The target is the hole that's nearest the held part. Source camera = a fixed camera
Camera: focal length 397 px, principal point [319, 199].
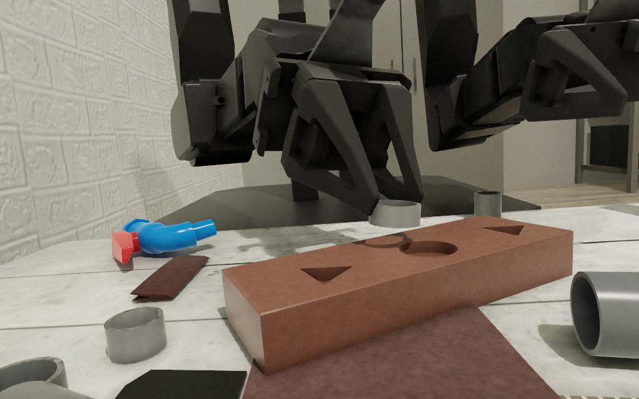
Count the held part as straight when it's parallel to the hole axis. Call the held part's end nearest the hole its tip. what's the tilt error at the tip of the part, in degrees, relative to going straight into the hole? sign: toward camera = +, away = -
+2°
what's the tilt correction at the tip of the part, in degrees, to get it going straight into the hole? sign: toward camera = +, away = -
-2°
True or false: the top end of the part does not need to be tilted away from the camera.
True
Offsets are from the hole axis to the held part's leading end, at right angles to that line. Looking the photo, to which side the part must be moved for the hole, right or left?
Right
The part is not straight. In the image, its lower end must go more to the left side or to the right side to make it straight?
right
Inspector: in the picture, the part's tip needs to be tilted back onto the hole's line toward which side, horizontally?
Right
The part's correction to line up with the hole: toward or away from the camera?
Toward
